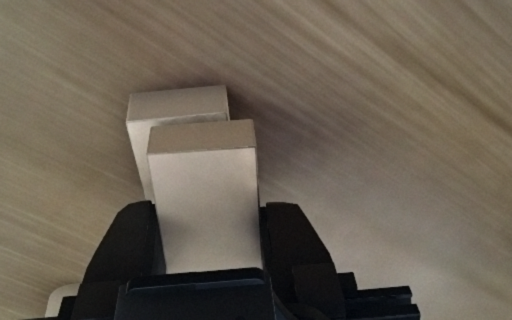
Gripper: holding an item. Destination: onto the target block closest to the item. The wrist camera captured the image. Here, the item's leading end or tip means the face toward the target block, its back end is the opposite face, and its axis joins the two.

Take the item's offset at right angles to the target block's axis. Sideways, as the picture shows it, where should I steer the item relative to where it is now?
Further left
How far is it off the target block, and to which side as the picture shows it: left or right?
7 mm to the right
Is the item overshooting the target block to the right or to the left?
right
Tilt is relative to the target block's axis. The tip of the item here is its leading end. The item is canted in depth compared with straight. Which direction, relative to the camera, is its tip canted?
Away from the camera
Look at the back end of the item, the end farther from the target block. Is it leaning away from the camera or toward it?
Toward it
